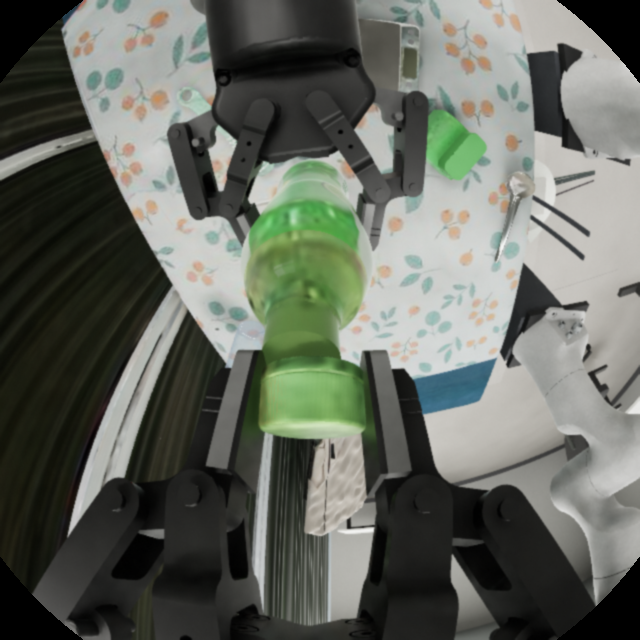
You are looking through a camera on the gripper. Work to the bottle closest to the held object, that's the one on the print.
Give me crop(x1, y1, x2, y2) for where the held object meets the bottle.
crop(210, 290, 380, 460)
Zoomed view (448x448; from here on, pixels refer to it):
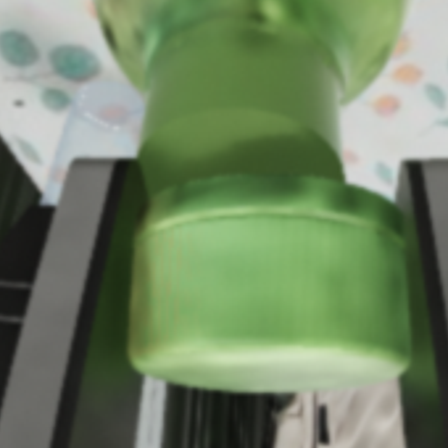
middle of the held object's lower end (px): [270, 229]
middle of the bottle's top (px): [238, 185]
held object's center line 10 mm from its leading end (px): [269, 314]
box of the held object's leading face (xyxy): [136, 172, 405, 269]
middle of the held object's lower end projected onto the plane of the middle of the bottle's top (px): [271, 187]
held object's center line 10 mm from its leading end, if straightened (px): [268, 304]
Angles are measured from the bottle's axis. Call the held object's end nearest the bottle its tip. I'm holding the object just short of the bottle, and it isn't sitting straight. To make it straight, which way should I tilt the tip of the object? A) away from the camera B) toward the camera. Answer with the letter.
A
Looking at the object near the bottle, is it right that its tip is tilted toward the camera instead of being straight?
Yes
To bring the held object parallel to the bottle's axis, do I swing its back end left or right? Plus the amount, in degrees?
left, 1 deg
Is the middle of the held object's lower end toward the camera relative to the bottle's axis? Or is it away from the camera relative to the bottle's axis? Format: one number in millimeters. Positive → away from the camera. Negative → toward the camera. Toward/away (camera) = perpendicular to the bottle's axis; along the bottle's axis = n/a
0
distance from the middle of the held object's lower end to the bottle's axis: 4 mm
